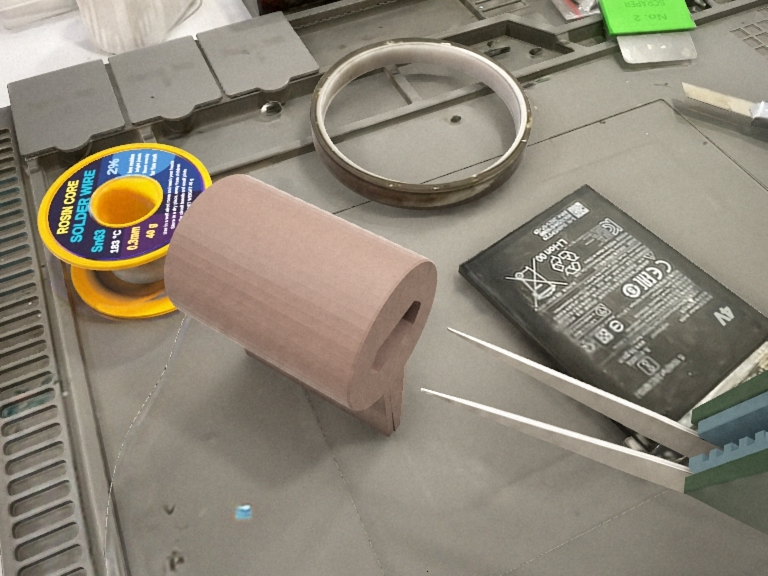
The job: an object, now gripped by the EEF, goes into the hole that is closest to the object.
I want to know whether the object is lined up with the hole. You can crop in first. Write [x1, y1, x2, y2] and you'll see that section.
[250, 116, 710, 576]
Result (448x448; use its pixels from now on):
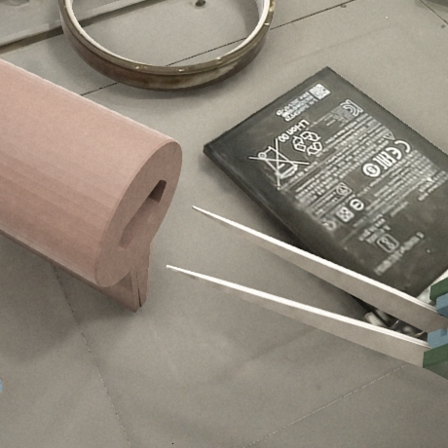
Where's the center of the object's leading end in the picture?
(179, 235)
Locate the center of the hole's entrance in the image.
(142, 214)
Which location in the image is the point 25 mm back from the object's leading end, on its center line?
(280, 276)
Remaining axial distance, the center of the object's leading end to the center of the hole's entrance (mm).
10 mm
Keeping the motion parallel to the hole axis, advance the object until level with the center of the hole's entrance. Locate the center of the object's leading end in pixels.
(142, 216)
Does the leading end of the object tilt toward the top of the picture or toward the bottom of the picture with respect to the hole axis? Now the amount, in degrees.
down, 5°
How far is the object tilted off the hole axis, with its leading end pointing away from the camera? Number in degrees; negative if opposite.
-11
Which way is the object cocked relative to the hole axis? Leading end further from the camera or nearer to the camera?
nearer
